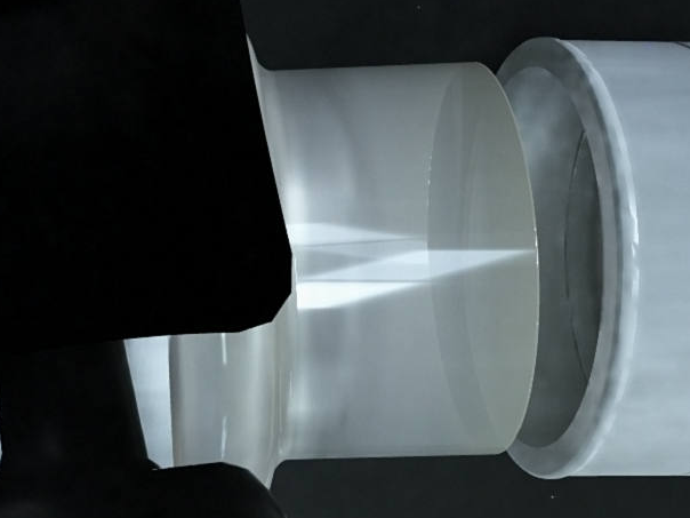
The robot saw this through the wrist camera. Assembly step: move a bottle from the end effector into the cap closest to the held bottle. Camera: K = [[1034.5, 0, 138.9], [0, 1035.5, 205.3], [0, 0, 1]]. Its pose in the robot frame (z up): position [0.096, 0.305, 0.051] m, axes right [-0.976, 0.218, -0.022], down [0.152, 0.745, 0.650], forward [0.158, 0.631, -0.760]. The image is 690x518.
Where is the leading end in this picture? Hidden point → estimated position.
[474, 256]
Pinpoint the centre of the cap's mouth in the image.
[524, 255]
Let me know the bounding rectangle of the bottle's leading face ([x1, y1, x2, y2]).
[429, 62, 540, 453]
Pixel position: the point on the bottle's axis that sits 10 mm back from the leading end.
[363, 260]
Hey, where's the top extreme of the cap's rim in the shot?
[522, 68]
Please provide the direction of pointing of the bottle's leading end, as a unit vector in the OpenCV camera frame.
[1.00, -0.04, -0.05]
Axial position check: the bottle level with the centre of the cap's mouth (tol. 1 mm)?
no
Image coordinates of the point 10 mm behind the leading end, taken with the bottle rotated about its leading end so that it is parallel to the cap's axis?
[363, 255]
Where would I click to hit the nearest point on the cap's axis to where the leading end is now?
[465, 255]
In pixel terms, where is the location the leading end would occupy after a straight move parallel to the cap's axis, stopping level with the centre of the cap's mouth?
[535, 256]
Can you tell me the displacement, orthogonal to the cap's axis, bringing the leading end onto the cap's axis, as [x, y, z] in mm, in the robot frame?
[0.4, 1.9, -2.2]
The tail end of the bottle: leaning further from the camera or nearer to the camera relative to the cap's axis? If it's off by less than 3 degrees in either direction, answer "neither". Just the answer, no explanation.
neither
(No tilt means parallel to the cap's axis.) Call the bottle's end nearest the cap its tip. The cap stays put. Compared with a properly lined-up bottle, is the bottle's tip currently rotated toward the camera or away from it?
The tip is rotated 2° toward the camera.
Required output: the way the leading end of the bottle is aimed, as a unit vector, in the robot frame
[-0.99, 0.16, -0.01]
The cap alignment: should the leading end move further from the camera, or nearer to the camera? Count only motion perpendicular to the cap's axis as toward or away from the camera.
further
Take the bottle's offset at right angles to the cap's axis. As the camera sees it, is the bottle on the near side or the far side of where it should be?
the near side
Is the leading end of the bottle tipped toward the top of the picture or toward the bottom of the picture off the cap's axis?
up
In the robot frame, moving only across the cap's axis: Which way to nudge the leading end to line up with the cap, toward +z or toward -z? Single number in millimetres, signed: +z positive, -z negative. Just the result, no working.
-2.2
